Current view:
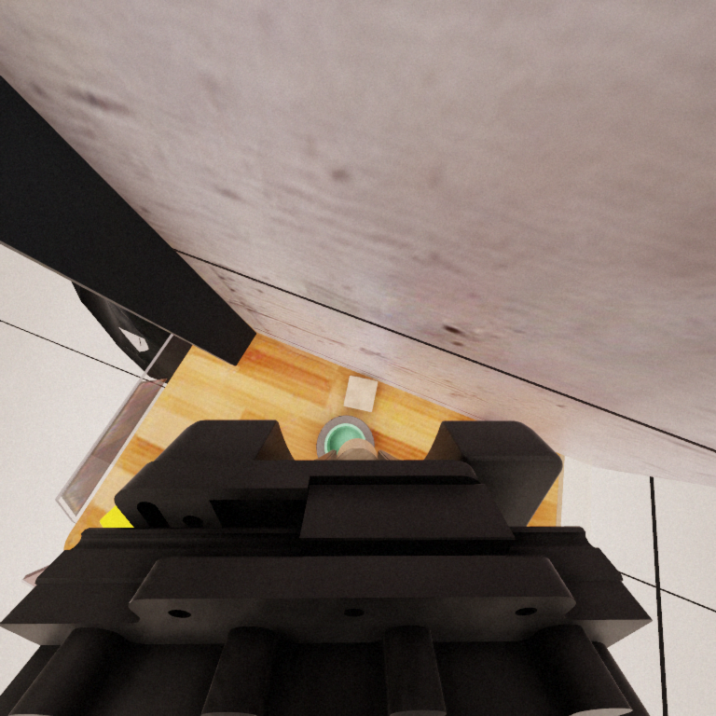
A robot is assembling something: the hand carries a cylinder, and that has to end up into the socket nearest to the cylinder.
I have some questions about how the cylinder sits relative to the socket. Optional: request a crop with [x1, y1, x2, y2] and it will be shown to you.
[300, 400, 420, 520]
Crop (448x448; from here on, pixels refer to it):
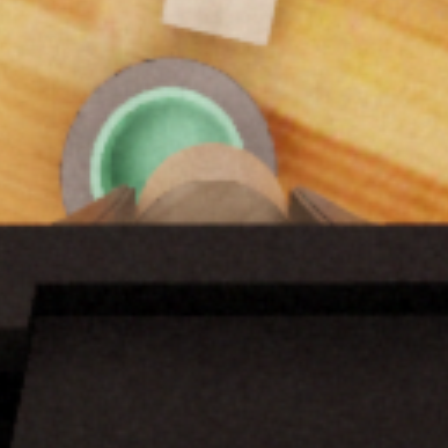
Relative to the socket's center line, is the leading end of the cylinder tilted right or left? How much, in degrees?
Can't tell exactly from this view: probably between 10 degrees left and 57 degrees right. A closer look or another angle would help.
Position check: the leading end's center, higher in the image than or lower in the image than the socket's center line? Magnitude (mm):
8 mm lower
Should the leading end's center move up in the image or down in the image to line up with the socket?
Up
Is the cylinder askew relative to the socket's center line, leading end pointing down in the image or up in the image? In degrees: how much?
Hard to tell from this view: probably between 31 degrees up and 36 degrees down. I'd look again from closer, or from another side.
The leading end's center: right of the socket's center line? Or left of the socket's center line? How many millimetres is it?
11 mm right
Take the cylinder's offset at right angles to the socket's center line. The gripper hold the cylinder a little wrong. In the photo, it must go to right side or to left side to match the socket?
Left side
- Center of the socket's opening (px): [168, 169]
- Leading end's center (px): [212, 222]
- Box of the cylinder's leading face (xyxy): [135, 142, 289, 305]
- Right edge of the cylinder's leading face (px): [289, 222]
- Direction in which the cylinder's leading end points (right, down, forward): [0.00, 0.16, 0.99]
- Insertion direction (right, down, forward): [0.00, 0.31, 0.95]
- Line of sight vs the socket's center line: 5 degrees
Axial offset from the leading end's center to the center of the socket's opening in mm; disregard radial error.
Hard to tell from nearly end-on: probably 24 to 45 mm. A look from the side would settle it.
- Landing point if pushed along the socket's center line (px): [213, 204]
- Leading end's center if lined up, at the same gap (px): [159, 180]
